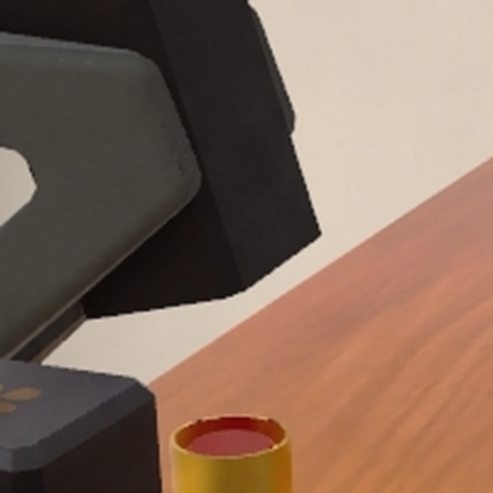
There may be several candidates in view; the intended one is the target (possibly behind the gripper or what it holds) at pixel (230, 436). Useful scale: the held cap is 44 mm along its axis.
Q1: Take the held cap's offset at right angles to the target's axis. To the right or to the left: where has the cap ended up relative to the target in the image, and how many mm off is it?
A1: To the left, 1.8 mm
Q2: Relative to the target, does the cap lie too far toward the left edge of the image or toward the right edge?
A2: It lies too far toward the left edge.
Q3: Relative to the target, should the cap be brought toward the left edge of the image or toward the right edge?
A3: It should be brought toward the right edge.
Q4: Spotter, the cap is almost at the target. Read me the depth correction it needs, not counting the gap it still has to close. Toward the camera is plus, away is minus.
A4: +3.2 mm
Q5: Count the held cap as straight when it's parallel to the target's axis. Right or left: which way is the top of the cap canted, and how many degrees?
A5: Left, 15 degrees
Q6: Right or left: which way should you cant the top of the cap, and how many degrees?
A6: Right, 15 degrees
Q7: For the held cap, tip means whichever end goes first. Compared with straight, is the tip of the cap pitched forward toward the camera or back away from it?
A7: The tip is pitched forward toward the camera.
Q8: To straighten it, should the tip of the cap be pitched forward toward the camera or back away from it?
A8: The tip should be pitched back away from the camera.
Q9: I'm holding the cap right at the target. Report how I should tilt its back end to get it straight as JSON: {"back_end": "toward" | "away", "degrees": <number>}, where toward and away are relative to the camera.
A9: {"back_end": "toward", "degrees": 4}
